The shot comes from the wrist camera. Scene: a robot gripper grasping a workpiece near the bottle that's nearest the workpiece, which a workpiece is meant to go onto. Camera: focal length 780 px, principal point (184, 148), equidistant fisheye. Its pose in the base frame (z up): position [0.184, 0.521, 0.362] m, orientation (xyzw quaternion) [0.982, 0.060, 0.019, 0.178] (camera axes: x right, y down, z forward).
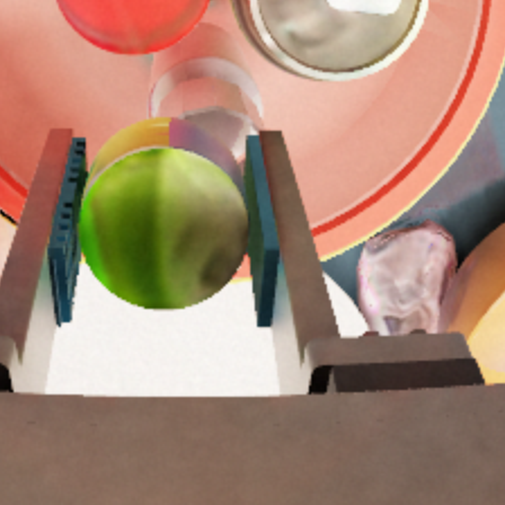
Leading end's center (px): (165, 195)
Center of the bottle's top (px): (211, 164)
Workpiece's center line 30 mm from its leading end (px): (164, 227)
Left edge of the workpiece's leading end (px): (85, 199)
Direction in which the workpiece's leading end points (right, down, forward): [-0.02, -0.17, 0.99]
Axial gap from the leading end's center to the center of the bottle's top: 21.6 mm
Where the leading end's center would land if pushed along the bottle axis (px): (165, 164)
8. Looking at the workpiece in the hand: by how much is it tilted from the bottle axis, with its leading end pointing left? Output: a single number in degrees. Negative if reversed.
0.7
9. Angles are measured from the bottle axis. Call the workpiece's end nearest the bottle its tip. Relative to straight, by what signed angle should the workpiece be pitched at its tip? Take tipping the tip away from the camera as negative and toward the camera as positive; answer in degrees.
+10.8°
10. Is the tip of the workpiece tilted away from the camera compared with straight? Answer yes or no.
yes
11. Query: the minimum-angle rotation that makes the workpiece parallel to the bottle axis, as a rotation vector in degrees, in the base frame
[11, 1, 0]
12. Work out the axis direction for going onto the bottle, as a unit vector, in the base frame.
[0.00, 0.00, -1.00]
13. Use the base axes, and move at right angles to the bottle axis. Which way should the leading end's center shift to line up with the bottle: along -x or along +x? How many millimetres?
+x, 12.7 mm
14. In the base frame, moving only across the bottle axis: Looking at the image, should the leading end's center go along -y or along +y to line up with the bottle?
+y
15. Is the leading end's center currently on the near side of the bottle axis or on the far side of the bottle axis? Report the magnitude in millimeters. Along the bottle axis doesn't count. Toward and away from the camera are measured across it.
Near side, 0.8 mm
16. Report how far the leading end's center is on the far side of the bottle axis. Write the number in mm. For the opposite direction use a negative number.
-0.8
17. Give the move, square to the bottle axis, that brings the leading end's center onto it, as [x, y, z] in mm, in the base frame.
[12.7, 1.4, 0.0]
